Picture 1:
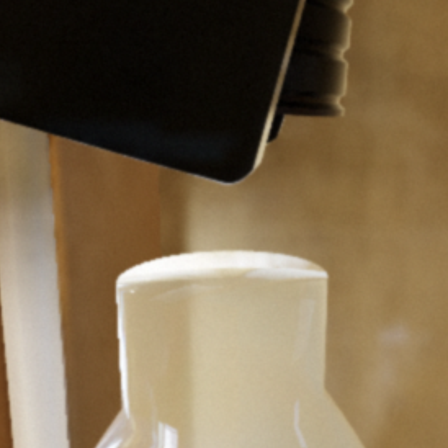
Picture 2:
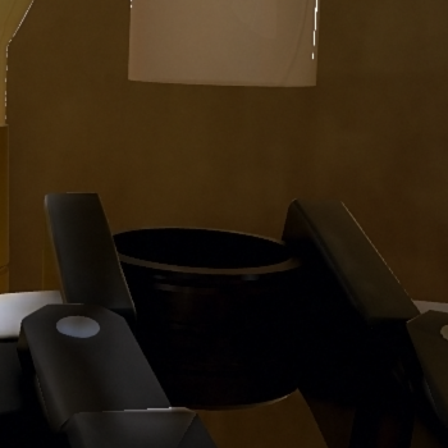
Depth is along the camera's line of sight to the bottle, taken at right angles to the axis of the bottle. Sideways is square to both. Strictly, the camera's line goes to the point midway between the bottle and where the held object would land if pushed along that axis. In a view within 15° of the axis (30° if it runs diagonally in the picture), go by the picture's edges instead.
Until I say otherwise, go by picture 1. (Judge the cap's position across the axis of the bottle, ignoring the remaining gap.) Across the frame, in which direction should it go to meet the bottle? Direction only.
right

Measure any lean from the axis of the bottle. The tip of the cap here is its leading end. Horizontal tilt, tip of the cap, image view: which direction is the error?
Left

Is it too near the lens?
Yes

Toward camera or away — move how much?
2.2 mm away from the camera.
